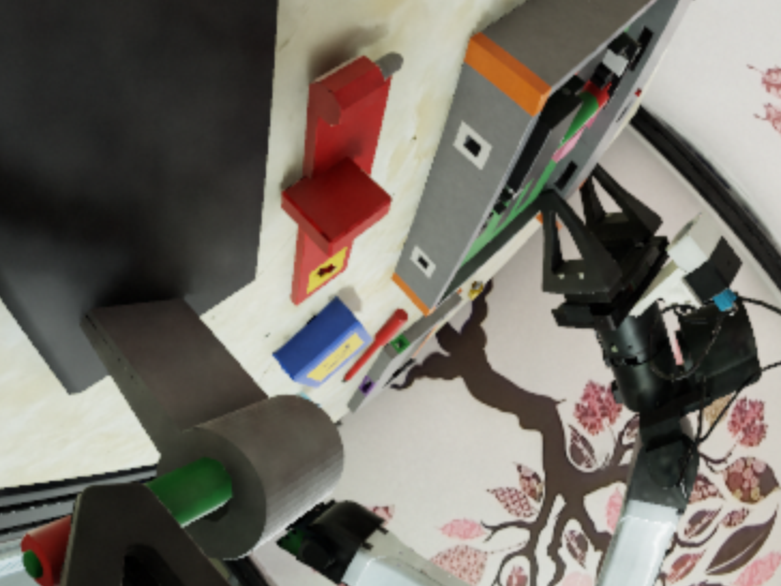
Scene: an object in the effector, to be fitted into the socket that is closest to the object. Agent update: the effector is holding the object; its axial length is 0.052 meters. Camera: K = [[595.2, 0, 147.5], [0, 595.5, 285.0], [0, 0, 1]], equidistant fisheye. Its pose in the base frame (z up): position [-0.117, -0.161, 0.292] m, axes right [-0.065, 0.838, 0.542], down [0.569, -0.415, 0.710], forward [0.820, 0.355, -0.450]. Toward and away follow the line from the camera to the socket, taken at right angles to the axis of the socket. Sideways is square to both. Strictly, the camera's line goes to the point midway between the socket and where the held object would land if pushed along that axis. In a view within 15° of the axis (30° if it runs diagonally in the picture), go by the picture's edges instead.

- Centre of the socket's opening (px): [207, 496]
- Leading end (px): [215, 480]
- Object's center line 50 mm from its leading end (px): [36, 563]
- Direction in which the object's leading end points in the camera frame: [0.76, -0.14, 0.63]
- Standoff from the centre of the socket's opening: 0.9 mm
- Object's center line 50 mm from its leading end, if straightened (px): [51, 555]
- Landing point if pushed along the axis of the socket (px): [217, 479]
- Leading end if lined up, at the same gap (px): [205, 497]
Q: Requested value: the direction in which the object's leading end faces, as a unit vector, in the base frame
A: [0.39, 0.92, 0.03]
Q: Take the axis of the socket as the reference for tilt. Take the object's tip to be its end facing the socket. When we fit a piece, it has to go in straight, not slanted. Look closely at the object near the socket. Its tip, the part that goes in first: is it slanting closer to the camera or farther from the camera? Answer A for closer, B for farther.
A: A
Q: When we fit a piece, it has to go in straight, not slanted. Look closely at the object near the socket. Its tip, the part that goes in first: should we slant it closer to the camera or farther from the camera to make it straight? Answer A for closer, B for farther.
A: B
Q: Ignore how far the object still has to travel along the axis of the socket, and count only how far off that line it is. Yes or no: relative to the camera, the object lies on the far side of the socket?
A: No
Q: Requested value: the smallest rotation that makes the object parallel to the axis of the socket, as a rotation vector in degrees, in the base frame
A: [-1, 1, -9]
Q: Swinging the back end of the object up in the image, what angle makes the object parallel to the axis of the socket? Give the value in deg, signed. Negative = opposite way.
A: 0
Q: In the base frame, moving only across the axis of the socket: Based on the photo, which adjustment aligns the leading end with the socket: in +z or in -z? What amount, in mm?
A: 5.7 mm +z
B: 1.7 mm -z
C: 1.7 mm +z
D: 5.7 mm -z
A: C
